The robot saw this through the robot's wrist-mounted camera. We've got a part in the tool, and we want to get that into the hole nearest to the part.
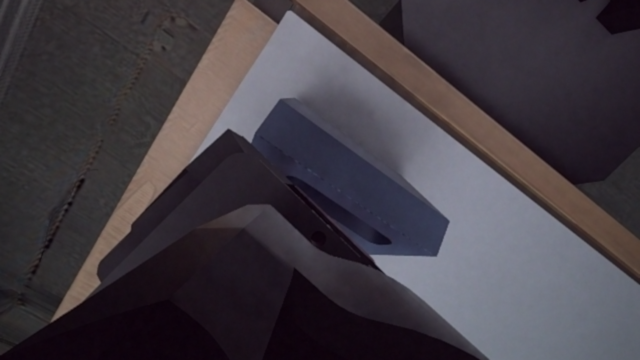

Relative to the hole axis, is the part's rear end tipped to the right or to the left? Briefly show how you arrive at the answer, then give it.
Leading end at (330, 224)
10 mm back along its center line: (321, 236)
If it were straight, that would be at (323, 238)
The difference has a component of 2.7 px to the left
At about 1.67 px/mm, that's 2.7 / 1.67 = 1.6 mm
Its rear end leans asin(1.6 / 10) = 9° that way, so its leading end points to the right
So: left
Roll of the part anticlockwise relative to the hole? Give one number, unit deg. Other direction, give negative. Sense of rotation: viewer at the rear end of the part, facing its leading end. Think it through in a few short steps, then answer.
Across its leading end, its midline runs from (289, 185) to (370, 262)
Matched to the hole, that would run from (290, 185) to (369, 262)
So it's rolled about 2° anticlockwise
So: 2
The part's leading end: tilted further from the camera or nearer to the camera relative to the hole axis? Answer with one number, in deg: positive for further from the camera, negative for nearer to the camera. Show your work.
If it were straight, the part would be seen about 75° from end-on
It's seen about 68° from end-on
Its rear end leans 75 - 68 = 7° nearer to the camera, so its leading end points further from the camera
So: 7
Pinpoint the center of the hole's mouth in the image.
(336, 212)
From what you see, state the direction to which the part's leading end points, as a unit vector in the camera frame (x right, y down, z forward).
[0.59, -0.66, 0.46]
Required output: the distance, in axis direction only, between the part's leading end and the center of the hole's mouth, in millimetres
8.5
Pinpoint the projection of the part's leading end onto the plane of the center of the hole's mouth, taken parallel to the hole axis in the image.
(336, 212)
